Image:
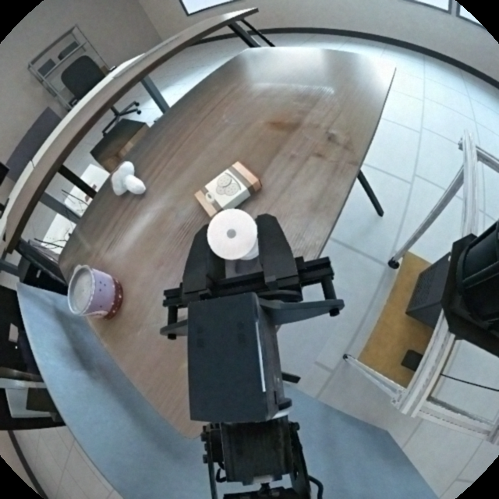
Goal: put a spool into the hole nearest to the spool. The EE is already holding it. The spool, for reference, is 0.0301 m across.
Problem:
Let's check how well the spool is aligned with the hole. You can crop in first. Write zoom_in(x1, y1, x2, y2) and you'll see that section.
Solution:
zoom_in(170, 140, 320, 290)
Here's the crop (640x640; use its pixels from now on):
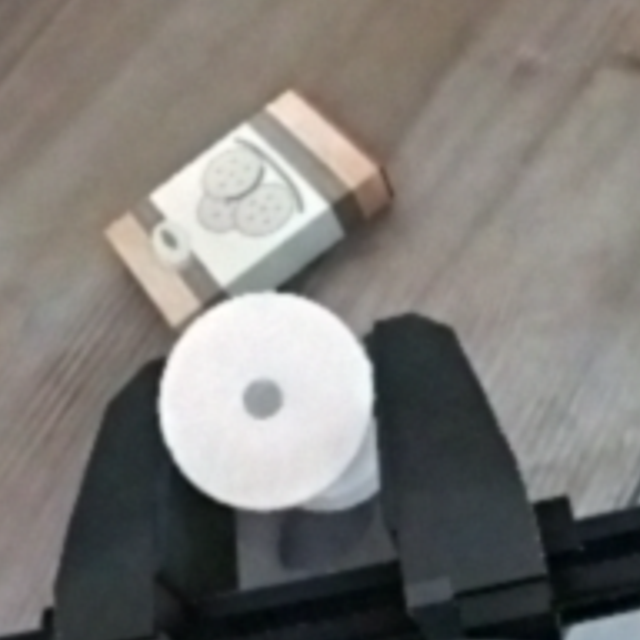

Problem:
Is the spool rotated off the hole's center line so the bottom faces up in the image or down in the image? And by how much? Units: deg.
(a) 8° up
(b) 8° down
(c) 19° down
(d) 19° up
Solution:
d

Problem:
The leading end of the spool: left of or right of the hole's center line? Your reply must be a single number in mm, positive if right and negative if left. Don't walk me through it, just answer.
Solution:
7.4

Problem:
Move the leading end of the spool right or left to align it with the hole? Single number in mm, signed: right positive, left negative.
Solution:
-7.4

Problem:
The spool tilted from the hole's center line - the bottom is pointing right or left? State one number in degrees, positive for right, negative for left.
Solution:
-6

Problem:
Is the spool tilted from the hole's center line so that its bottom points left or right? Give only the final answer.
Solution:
left

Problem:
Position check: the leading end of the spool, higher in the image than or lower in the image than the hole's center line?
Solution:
higher

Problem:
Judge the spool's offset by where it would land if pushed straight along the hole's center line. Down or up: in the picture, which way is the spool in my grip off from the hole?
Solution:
up
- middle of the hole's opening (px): (302, 493)
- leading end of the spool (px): (324, 429)
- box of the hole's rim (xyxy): [228, 419, 380, 570]
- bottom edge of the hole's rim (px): (301, 570)
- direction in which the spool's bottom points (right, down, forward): [0.16, 0.04, 0.99]
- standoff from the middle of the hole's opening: 10.0 mm
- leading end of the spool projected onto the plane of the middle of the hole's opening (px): (339, 450)
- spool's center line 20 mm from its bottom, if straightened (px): (290, 382)
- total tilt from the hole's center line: 20°
